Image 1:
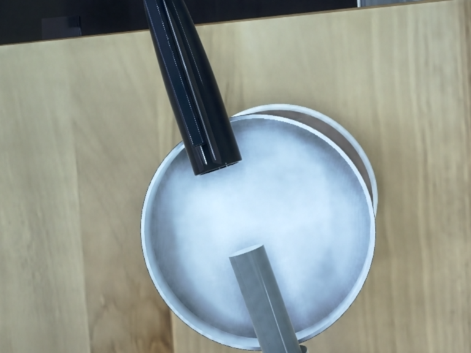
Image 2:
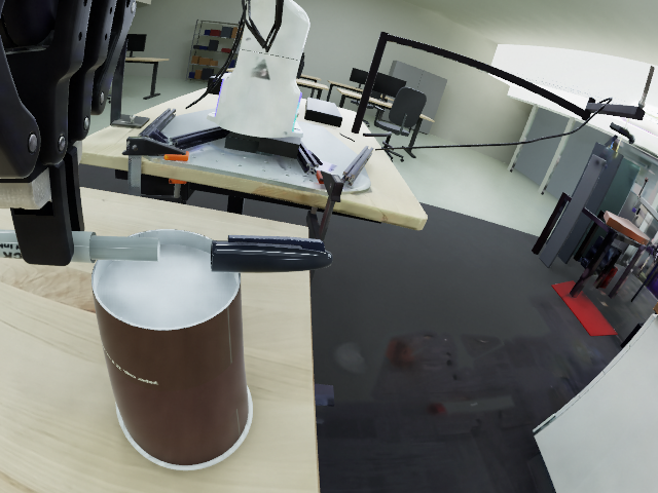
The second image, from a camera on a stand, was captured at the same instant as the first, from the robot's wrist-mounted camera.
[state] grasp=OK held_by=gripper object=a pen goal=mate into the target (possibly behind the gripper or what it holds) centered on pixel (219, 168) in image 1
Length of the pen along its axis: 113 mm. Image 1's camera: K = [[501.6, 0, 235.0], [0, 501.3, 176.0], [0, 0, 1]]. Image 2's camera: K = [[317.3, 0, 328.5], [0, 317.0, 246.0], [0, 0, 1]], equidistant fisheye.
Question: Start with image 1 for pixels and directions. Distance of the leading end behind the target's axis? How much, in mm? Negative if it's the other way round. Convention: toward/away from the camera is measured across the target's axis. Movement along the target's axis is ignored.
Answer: -2.5
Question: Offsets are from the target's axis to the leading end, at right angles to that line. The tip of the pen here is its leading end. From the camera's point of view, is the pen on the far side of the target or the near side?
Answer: The near side
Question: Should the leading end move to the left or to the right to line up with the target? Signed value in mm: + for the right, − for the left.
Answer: 0.1
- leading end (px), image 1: (246, 250)
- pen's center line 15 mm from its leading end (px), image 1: (267, 309)
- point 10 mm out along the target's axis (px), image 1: (232, 207)
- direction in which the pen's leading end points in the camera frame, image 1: [-0.33, -0.94, 0.03]
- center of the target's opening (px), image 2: (211, 256)
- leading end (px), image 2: (158, 249)
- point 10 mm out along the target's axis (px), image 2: (186, 255)
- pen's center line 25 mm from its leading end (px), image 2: (97, 247)
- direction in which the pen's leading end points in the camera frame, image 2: [0.90, 0.03, 0.43]
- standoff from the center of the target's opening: 20.7 mm
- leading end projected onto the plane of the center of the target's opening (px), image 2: (211, 251)
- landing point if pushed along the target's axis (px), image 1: (218, 168)
